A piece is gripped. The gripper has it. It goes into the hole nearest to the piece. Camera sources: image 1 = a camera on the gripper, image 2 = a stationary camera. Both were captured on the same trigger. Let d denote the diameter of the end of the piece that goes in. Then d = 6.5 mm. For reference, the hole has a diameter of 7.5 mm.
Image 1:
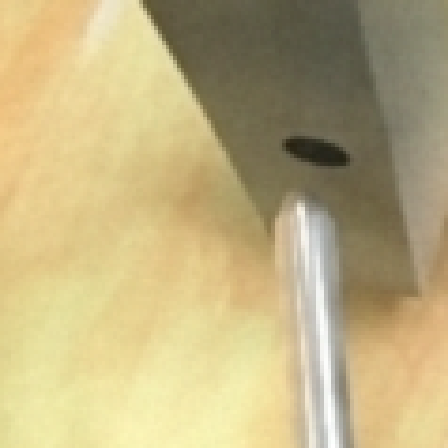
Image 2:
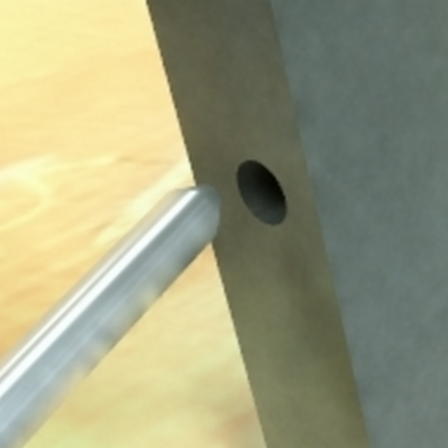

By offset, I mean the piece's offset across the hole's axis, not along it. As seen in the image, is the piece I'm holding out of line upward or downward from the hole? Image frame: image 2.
upward
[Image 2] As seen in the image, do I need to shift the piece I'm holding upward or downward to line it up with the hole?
downward
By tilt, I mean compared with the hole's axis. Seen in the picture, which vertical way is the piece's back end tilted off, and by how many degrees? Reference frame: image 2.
Down, 11°
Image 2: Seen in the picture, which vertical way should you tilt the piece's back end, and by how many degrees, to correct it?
Up, 11°
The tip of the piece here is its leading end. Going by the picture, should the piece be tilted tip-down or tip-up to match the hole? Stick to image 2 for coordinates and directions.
tip-down
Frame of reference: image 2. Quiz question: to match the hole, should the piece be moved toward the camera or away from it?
Away from it
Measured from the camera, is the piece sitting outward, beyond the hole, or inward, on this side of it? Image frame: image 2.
Inward
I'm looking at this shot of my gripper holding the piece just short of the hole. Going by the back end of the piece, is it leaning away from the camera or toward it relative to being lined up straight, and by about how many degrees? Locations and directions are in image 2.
Toward the camera, 15°
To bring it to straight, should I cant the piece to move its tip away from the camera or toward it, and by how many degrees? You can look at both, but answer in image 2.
Tip toward the camera, 15°
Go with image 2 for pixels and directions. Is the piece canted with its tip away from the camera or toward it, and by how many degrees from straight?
Tip away from the camera, 15°
